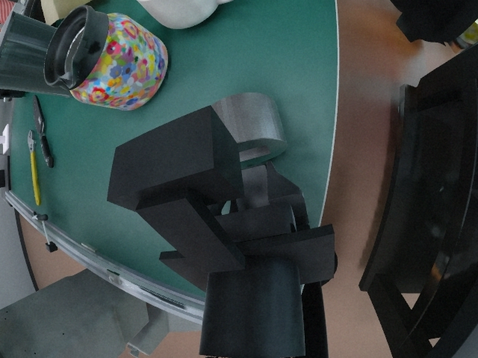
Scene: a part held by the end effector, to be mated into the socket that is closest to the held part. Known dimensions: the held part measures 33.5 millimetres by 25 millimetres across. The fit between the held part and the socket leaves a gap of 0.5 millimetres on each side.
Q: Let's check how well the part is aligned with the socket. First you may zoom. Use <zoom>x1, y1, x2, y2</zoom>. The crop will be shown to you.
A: <zoom>200, 140, 310, 250</zoom>
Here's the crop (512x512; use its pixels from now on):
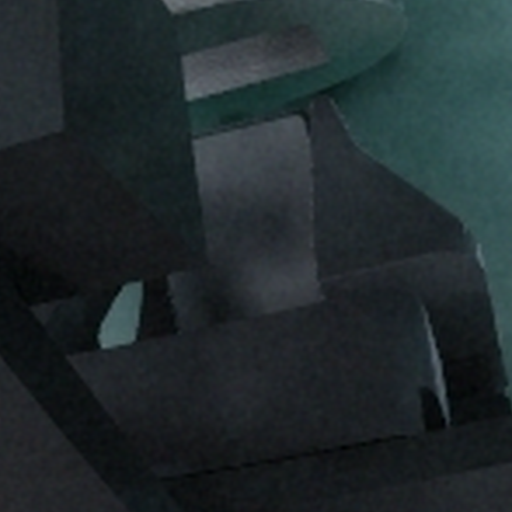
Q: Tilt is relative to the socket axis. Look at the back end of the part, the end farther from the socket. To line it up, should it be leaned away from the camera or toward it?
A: Toward it
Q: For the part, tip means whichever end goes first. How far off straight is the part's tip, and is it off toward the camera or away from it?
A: 10.0°, toward the camera
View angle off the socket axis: 72.3°
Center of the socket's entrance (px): [230, 67]
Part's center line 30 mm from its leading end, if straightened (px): [263, 279]
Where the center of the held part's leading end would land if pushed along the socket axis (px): [225, 91]
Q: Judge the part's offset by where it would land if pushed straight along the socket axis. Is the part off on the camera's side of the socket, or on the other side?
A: the other side
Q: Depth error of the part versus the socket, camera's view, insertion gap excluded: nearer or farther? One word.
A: farther
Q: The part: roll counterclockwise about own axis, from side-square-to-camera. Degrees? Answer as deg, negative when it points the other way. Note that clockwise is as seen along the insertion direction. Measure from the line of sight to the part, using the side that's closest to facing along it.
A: 12.0
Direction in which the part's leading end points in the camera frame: [-0.22, -0.98, 0.03]
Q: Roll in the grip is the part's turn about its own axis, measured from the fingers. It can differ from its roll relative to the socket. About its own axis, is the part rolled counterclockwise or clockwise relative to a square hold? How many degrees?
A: Counterclockwise, 0.3°
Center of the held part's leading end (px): [233, 128]
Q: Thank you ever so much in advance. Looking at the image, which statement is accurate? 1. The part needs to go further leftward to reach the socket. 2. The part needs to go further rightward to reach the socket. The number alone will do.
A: 2
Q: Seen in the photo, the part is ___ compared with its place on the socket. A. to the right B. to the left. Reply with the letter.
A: B
